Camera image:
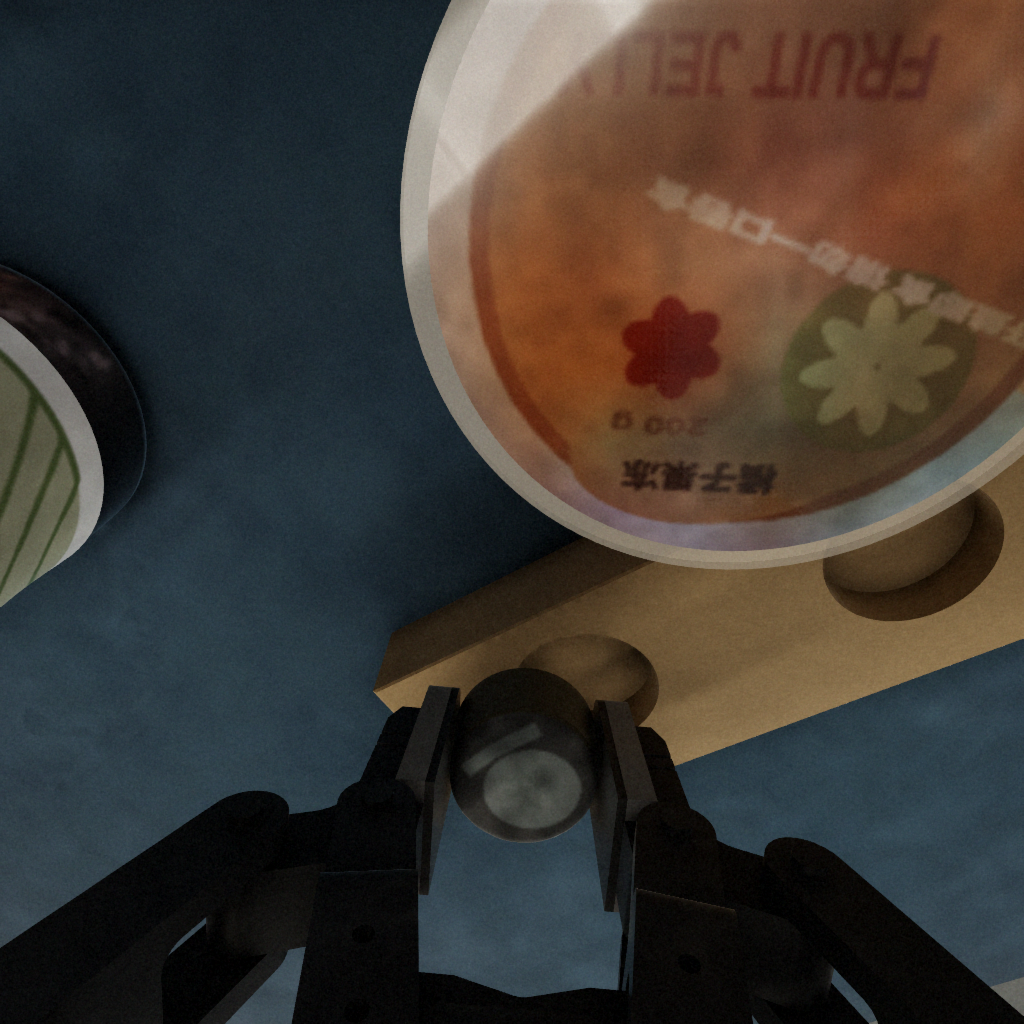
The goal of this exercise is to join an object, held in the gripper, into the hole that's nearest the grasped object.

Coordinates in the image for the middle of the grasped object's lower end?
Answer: [524, 732]

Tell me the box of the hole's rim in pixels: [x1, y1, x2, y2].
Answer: [512, 633, 658, 742]

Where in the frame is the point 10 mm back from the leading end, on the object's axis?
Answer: [523, 757]

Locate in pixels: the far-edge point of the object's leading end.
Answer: [526, 794]

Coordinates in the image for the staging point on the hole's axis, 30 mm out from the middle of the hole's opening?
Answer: [591, 798]

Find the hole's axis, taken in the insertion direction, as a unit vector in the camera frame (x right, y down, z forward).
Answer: [0.06, -0.48, 0.87]

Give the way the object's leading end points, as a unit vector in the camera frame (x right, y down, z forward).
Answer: [0.04, -0.21, 0.98]

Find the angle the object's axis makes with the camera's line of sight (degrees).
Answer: 30

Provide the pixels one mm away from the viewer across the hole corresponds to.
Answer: 3.1

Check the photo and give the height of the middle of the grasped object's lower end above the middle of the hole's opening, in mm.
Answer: 15

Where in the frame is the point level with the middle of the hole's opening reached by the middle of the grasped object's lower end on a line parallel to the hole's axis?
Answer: [527, 685]

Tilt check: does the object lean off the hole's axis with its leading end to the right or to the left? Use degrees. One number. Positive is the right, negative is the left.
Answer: -1

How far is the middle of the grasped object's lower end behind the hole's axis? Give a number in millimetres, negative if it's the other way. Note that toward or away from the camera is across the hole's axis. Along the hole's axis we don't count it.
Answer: -2

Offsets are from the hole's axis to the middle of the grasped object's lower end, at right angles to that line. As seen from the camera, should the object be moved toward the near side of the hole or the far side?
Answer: far

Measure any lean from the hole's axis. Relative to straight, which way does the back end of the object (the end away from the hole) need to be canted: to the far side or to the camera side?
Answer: Far side

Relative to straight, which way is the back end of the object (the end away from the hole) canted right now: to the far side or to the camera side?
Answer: Camera side
